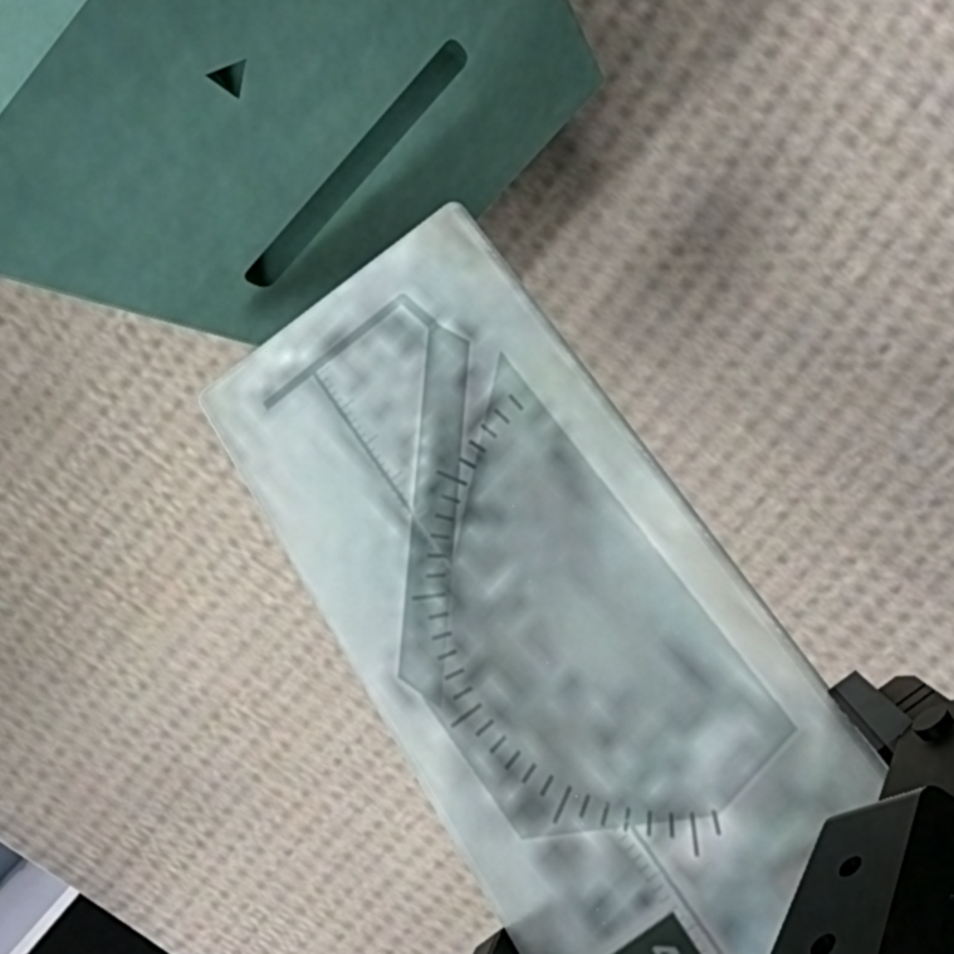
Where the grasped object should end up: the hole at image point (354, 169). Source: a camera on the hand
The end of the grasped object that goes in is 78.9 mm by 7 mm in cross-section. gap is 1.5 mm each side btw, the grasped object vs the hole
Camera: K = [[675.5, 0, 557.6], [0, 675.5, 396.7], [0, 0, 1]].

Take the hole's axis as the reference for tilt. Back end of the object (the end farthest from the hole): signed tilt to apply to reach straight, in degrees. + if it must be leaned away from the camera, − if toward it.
-4°

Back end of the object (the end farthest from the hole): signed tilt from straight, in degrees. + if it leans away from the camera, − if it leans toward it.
4°

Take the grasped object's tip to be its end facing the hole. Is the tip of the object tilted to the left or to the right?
The tip is tilted to the right.

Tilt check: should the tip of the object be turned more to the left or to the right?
left

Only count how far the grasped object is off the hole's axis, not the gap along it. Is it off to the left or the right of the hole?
left

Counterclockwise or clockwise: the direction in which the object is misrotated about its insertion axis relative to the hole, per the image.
clockwise

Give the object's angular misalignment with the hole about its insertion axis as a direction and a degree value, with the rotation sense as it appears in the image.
clockwise 8 deg

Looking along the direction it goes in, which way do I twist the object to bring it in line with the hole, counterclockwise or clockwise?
Twist it 8° counterclockwise.
